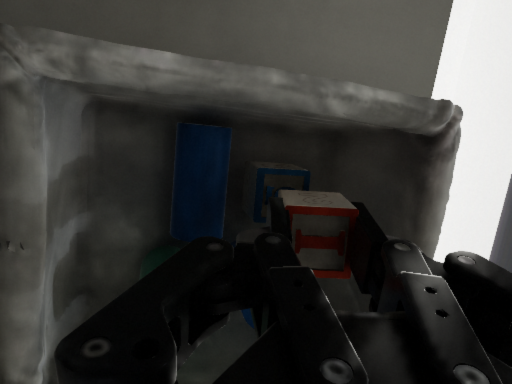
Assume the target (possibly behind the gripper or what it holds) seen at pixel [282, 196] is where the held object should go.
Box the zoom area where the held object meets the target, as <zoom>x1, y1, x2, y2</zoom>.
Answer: <zoom>200, 110, 370, 280</zoom>
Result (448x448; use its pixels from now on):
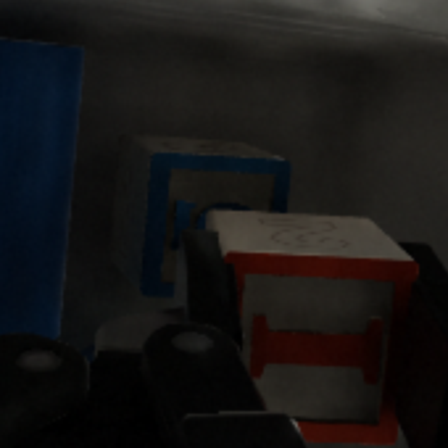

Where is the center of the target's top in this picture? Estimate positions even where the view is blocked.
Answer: [216, 227]

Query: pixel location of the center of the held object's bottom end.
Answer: [281, 294]

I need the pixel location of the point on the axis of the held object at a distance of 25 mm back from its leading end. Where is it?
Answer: [306, 342]

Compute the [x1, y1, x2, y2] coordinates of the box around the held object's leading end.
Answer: [194, 208, 371, 375]

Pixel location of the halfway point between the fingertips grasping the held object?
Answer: [294, 293]

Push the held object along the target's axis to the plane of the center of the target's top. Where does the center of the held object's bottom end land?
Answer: [234, 260]

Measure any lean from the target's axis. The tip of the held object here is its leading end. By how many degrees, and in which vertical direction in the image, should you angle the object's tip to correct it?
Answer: 2° down

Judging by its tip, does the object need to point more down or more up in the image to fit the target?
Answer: down

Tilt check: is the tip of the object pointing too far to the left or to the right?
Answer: right

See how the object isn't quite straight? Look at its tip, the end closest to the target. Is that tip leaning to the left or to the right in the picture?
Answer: Right

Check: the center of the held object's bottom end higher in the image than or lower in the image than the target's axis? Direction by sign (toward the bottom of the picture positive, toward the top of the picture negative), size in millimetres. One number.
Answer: 7

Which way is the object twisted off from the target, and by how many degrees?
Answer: Counterclockwise, 2°
